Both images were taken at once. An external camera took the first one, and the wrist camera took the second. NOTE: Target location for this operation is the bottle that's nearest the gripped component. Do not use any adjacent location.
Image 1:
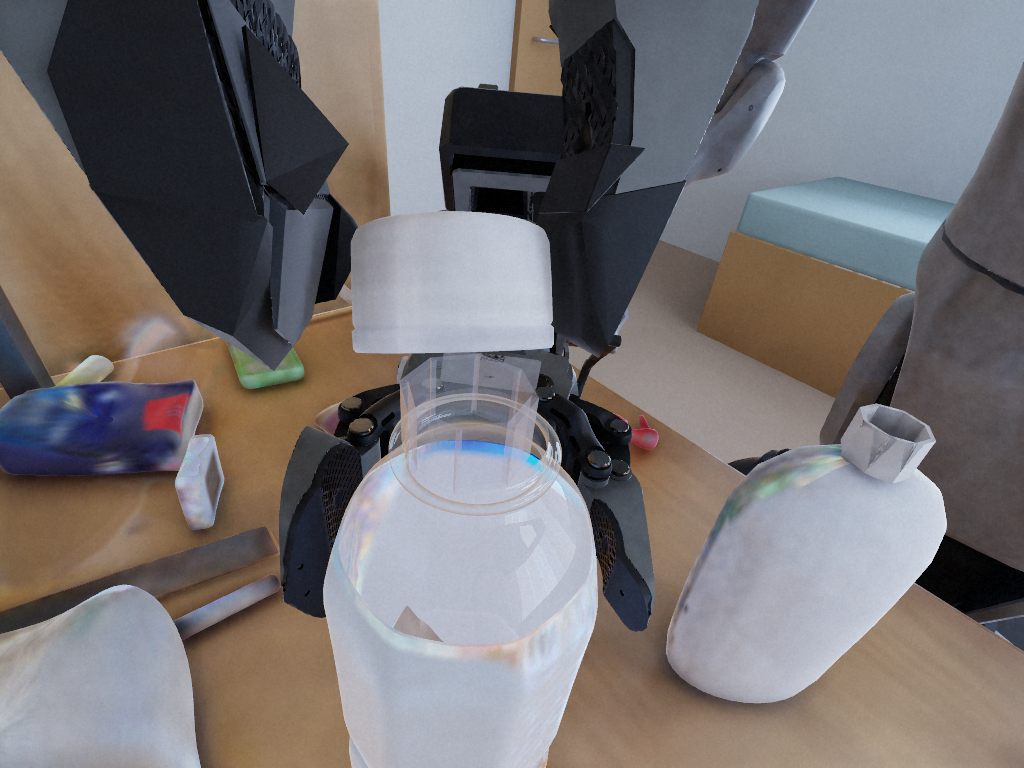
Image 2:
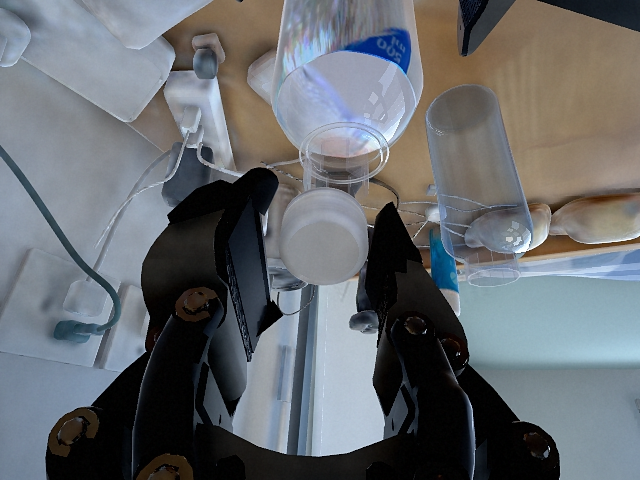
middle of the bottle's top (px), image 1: x=469, y=389
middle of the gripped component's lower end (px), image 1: x=455, y=349
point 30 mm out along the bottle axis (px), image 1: x=479, y=217
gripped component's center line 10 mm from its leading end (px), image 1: x=453, y=282
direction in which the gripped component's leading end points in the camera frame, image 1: [0.02, 0.99, 0.10]
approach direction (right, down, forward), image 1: [-0.10, 0.82, 0.56]
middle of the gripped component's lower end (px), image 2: x=324, y=224
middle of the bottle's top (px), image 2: x=336, y=189
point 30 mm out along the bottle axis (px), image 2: x=333, y=266
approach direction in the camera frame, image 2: [0.05, -0.89, 0.46]
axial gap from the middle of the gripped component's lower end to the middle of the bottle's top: 11.6 mm
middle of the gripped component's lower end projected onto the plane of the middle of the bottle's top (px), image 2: x=325, y=197
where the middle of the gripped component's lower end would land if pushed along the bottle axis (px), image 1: x=453, y=409
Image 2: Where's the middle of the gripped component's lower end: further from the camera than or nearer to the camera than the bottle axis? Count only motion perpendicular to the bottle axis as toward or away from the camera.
further
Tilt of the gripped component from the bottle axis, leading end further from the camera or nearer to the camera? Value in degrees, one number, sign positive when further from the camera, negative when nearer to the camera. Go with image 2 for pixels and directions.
29
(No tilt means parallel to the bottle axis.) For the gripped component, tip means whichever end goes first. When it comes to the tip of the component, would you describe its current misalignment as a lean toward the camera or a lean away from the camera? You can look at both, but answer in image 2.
Away
